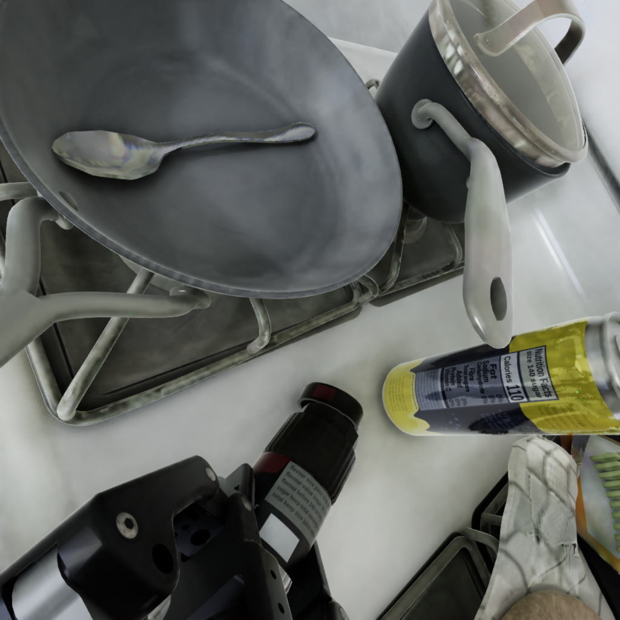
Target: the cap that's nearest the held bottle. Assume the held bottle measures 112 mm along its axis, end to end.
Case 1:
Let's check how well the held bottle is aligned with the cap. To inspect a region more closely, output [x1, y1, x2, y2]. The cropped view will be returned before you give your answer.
[190, 250, 490, 550]
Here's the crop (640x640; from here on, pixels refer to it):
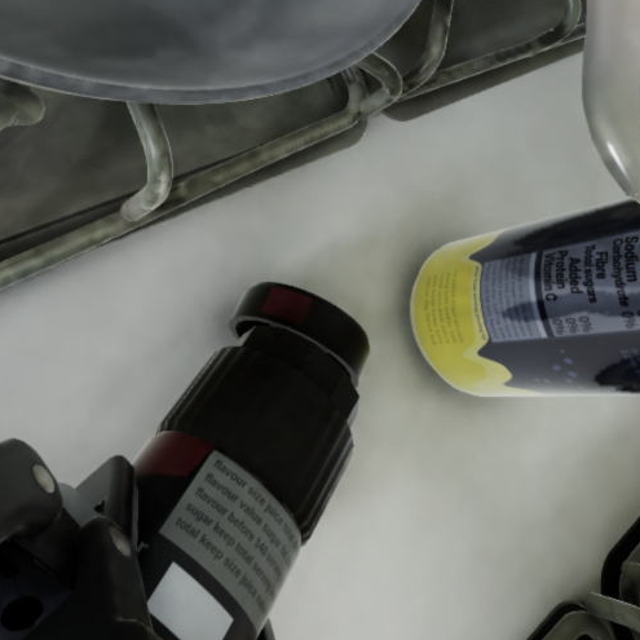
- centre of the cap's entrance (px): (291, 354)
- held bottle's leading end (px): (298, 374)
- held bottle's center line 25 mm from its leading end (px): (248, 454)
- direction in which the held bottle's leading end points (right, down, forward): [0.52, -0.55, 0.65]
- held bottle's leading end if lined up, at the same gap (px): (278, 385)
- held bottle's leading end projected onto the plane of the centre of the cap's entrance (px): (313, 340)
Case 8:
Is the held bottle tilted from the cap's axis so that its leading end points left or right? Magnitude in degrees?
8 deg right
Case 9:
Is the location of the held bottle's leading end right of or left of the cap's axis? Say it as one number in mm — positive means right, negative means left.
3.8
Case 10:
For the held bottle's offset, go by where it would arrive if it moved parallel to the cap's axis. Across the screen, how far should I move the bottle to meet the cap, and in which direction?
3.8 mm to the left
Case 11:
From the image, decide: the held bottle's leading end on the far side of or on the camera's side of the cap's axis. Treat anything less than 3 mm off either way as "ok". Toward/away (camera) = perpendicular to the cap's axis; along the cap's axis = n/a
camera's side
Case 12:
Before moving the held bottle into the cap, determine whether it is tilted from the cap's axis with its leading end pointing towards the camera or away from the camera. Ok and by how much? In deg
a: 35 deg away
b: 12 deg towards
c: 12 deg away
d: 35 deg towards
c
